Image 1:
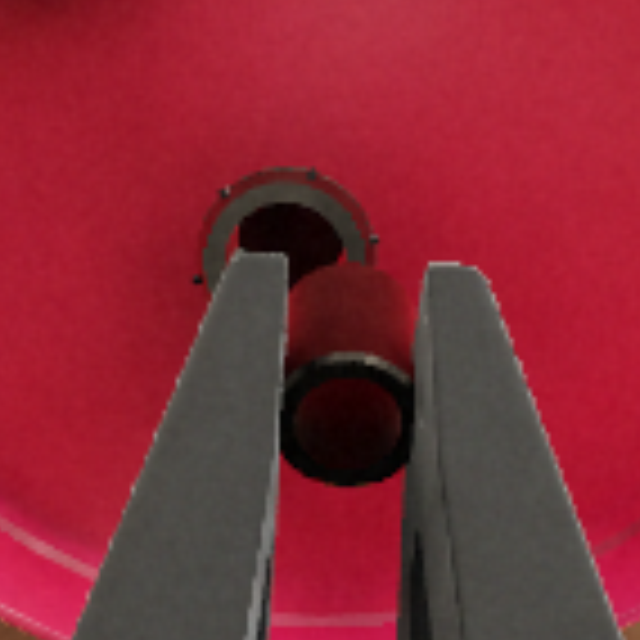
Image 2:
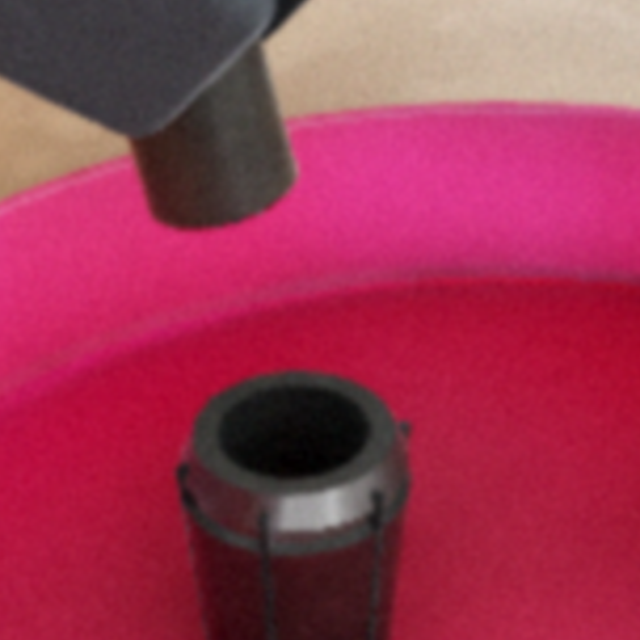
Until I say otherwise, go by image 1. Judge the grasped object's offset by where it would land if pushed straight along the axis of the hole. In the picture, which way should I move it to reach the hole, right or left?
left

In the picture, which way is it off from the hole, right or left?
right

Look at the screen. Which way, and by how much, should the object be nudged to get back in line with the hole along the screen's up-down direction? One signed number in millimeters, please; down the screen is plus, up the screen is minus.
-1.5 mm

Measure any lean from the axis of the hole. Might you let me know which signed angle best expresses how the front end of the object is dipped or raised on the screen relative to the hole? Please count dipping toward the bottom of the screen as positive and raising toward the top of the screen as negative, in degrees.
-14.8°

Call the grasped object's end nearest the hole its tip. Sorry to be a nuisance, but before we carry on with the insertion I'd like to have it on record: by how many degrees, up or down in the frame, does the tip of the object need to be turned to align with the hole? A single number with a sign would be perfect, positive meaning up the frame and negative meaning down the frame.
-14.8°

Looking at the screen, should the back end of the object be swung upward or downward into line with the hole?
upward
